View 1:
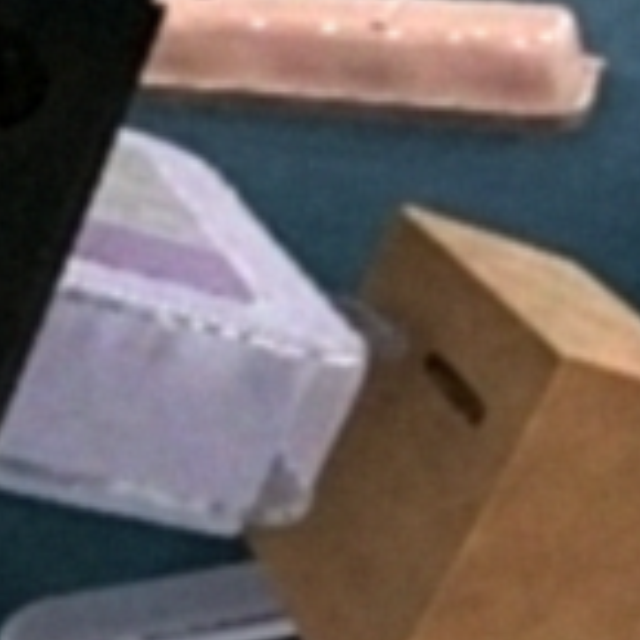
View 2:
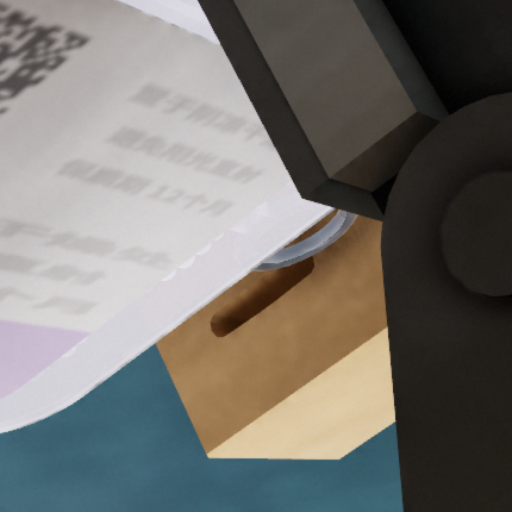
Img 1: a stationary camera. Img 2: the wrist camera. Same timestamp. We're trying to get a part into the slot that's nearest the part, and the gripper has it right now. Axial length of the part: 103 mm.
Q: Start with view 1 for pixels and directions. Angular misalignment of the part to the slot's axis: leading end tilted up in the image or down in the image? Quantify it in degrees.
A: Up, 1°
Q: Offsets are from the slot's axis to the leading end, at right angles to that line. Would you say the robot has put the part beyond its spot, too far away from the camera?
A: Yes
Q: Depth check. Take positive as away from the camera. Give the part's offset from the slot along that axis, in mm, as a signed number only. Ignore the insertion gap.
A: +9.5
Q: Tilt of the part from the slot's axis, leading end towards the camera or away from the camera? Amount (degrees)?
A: Towards, 1°
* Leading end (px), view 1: [401, 336]
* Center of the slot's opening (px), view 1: [453, 387]
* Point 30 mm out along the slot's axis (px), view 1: [191, 314]
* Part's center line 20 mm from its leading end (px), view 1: [235, 291]
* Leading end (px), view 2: [331, 238]
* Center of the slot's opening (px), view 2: [261, 294]
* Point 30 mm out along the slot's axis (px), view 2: [67, 260]
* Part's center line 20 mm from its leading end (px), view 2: [213, 205]
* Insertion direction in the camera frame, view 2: [0.51, 0.15, 0.85]
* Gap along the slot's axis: 1.8 mm
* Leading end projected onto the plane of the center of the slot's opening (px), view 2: [340, 240]
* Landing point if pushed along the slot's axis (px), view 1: [414, 340]
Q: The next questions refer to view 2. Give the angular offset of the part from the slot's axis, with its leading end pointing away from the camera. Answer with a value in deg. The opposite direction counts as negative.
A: 0
